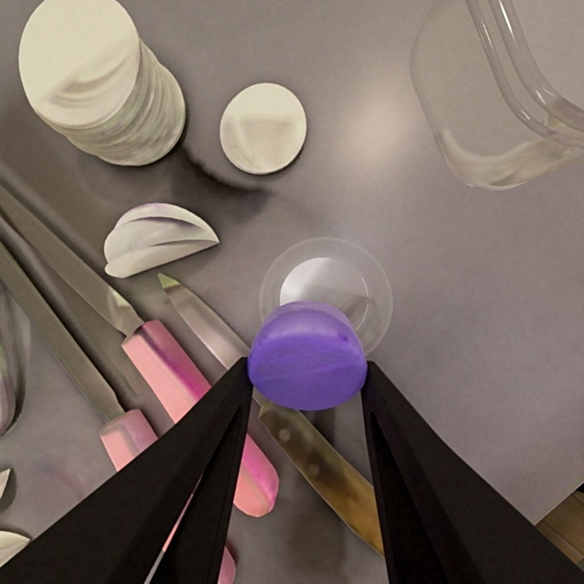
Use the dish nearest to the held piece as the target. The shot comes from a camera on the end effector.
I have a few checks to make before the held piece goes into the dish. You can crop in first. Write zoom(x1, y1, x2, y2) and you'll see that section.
zoom(130, 180, 450, 500)
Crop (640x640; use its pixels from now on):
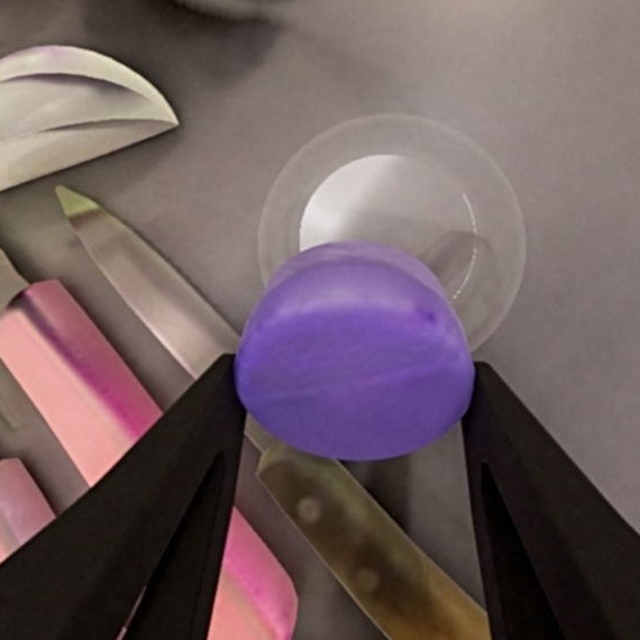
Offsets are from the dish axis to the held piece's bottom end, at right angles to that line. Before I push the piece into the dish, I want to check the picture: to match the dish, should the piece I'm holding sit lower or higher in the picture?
higher
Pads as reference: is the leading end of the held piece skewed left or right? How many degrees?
0°
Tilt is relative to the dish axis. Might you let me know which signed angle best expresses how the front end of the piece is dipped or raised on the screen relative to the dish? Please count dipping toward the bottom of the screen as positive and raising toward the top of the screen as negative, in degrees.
-27°
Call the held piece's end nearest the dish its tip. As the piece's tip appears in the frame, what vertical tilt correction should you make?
Tip tilted down
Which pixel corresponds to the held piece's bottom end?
(353, 317)
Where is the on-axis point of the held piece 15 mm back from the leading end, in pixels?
(351, 376)
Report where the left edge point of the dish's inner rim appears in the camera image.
(264, 246)
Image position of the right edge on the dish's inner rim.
(518, 249)
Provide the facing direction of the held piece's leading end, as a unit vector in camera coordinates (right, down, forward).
[0.08, -0.51, 0.86]
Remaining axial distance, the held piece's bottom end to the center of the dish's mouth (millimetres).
Unclear from nearly end-on: roughly 4 to 16 mm. A side view would help.
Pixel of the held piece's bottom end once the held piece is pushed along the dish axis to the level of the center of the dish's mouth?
(354, 302)
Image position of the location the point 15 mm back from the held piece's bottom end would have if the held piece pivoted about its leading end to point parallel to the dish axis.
(351, 341)
